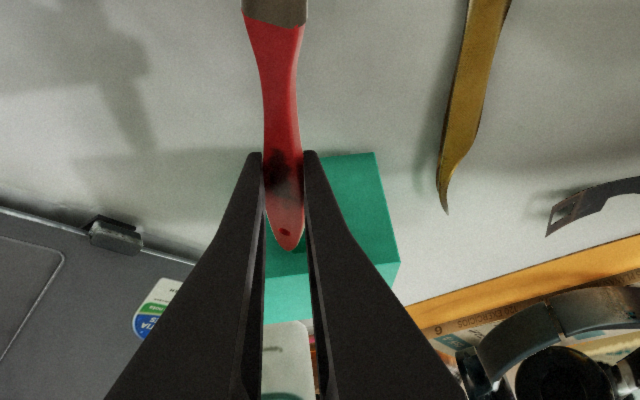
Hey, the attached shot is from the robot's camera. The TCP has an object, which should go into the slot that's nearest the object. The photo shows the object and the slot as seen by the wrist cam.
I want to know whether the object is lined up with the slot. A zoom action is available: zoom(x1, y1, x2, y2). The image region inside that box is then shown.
zoom(210, 190, 360, 340)
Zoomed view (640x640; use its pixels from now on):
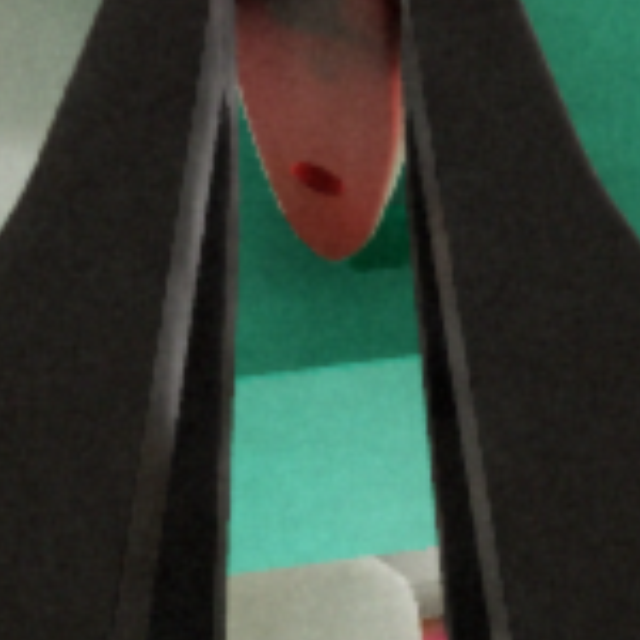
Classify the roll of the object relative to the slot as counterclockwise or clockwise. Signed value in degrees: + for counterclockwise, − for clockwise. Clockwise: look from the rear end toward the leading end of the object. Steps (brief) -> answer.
Across its leading end, its midline runs from [312, 227] to [360, 245]
Matched to the slot, that would run from [310, 239] to [362, 233]
So it's rolled about 29° clockwise
Answer: -29
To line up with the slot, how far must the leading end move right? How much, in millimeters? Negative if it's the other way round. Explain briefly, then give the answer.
Leading end at [336, 236], slot at [423, 232]
Gap along the axis ≈ 2.1 mm
Pushed straight in, it lands at [337, 247]
Its miss has a component of 86.3 px left
Scale that way ≈ 12.31 px/mm
Offset = 86.3 / 12.31 = 7.0 mm
Answer: 7.0
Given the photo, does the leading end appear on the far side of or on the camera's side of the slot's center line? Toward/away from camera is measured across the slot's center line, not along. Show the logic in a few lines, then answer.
Leading end at [336, 236], slot at [423, 232]
Gap along the axis ≈ 2.1 mm
Pushed straight in, it lands at [337, 247]
Its miss has a component of 9.9 px towards the camera
Scale that way ≈ 11.14 px/mm
Offset = 9.9 / 11.14 = 0.9 mm
Answer: camera's side
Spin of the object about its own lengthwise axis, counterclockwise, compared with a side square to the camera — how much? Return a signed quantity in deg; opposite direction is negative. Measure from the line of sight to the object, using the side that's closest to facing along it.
-26
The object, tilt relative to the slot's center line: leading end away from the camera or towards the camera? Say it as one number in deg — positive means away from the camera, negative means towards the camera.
0
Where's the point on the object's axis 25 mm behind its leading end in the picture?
[326, 80]
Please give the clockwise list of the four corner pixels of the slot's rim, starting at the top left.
[339, 211], [498, 192], [508, 254], [347, 274]
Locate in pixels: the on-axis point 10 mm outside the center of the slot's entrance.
[422, 176]
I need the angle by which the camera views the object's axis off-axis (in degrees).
26°
